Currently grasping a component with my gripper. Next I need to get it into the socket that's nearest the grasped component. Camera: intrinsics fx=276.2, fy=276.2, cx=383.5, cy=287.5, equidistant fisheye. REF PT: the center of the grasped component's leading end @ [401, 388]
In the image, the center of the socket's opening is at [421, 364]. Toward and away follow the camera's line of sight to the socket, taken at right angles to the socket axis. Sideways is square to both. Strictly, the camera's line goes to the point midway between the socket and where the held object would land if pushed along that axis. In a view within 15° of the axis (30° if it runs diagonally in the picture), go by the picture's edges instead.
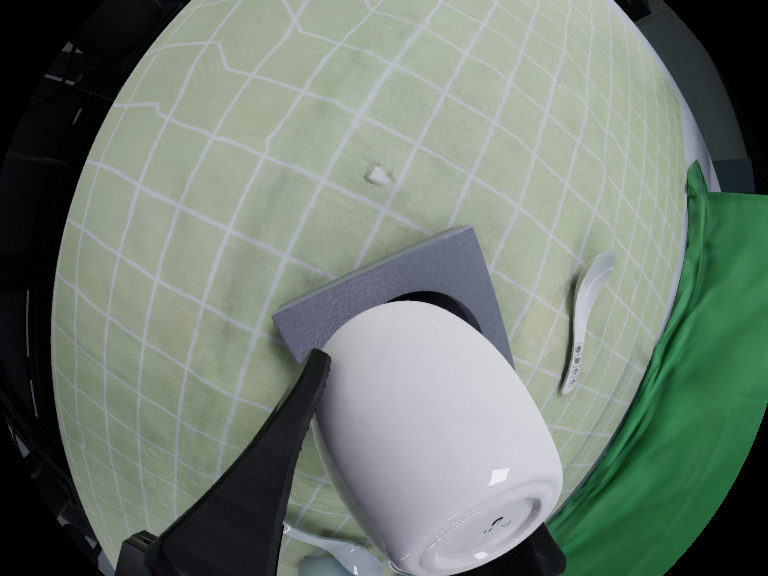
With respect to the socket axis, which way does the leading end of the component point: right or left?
Left
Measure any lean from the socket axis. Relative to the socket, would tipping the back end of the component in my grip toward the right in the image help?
No
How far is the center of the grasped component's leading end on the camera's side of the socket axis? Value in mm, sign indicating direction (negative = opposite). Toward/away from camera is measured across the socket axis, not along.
+9.7
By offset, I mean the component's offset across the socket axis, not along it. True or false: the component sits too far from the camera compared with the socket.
False
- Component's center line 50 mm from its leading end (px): [449, 468]
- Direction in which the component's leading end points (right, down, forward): [-0.21, -0.14, 0.97]
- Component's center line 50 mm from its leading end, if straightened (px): [443, 469]
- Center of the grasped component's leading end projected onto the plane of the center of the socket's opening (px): [389, 364]
